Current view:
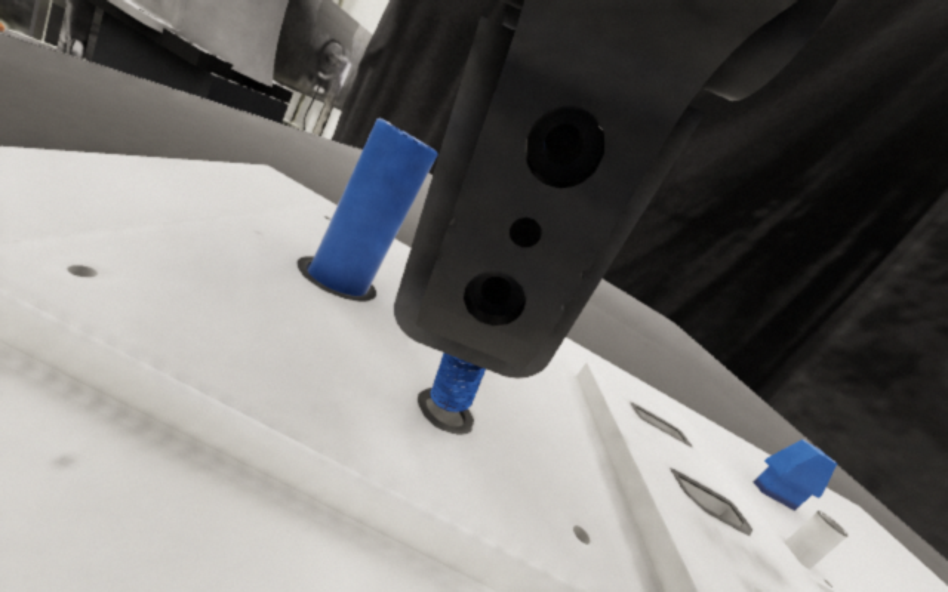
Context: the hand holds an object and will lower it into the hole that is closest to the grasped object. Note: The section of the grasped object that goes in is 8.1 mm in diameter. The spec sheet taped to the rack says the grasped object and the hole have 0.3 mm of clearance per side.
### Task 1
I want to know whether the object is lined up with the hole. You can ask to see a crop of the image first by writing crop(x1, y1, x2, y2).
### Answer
crop(350, 320, 500, 470)
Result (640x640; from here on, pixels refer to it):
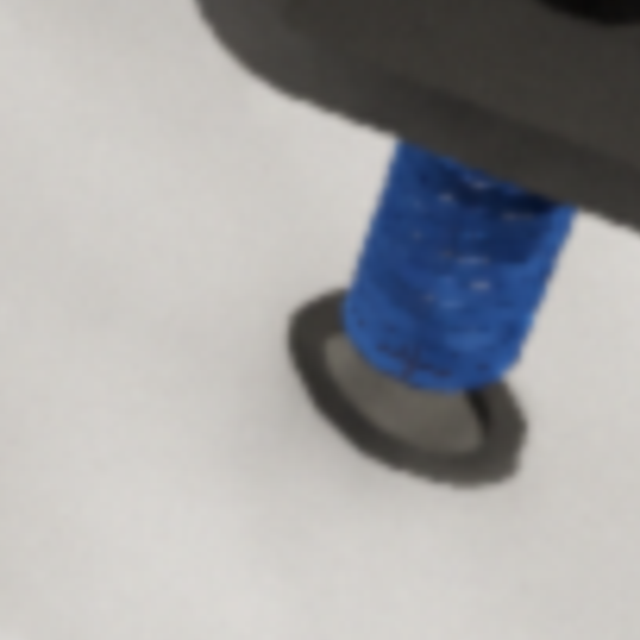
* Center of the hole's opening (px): (408, 383)
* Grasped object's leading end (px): (432, 327)
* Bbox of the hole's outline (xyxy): [324, 317, 490, 453]
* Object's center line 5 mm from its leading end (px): (460, 247)
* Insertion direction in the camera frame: [-0.50, 0.82, 0.27]
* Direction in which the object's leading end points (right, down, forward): [-0.27, 0.82, 0.51]
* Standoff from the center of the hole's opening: 0.0048 m
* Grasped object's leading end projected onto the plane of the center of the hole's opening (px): (381, 407)

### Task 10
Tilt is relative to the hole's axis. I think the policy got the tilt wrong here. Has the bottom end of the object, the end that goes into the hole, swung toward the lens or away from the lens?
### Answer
away

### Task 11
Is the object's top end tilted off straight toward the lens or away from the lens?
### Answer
Toward the lens, 16.4 degrees.

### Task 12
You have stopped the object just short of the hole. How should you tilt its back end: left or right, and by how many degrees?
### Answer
Right, 9.4°

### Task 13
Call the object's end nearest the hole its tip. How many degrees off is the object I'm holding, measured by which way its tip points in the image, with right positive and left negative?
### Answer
9.4°

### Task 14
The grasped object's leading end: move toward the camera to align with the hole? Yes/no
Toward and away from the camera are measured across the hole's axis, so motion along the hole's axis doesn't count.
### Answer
No

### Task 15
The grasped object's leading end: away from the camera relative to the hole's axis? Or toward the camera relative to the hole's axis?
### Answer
Toward
